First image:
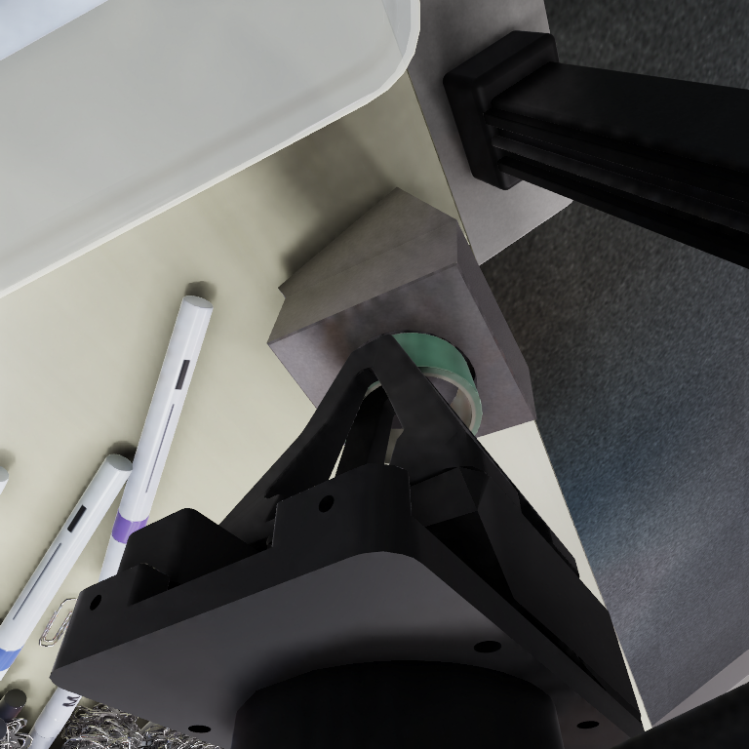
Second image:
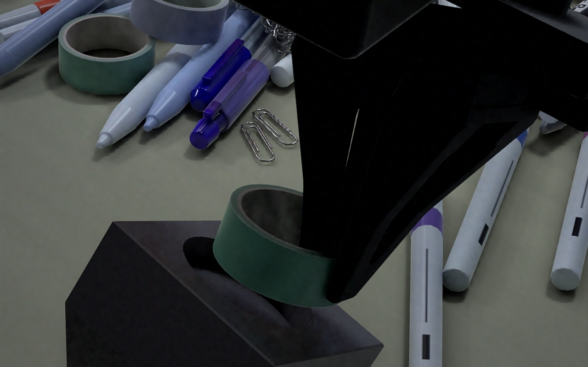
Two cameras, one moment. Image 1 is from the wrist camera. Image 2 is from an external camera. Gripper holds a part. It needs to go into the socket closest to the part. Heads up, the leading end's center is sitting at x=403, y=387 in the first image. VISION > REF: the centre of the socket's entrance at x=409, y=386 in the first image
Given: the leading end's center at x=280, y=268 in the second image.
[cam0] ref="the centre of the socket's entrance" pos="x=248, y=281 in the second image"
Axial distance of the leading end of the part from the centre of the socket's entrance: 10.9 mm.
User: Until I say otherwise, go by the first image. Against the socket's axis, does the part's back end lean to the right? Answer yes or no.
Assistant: yes
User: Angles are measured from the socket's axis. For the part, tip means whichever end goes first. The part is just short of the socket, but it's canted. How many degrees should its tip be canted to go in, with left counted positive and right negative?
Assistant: -12°
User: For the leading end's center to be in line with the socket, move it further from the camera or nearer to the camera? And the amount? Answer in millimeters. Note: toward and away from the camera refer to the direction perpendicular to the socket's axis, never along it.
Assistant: further, 8 mm
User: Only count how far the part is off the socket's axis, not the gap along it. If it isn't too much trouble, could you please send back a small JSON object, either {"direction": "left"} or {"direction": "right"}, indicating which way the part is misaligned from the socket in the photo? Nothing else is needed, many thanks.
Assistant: {"direction": "left"}
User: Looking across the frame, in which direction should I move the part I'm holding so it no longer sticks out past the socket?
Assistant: To the right.
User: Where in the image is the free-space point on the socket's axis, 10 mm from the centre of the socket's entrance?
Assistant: x=407, y=405
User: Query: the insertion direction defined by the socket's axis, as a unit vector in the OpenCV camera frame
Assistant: [0.10, -0.61, 0.79]
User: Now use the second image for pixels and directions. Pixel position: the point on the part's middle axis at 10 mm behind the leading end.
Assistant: x=291, y=240
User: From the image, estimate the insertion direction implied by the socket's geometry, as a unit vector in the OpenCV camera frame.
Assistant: [-0.51, 0.82, 0.27]
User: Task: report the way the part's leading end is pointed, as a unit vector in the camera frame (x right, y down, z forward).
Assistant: [-0.33, 0.87, 0.37]
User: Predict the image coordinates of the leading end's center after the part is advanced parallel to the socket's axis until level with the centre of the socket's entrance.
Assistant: x=262, y=297
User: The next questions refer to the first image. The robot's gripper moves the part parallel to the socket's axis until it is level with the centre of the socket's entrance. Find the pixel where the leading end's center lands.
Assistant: x=405, y=367
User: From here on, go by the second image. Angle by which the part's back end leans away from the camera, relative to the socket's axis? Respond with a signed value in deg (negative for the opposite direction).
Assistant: -7
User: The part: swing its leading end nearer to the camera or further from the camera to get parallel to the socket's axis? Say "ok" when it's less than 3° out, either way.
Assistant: nearer
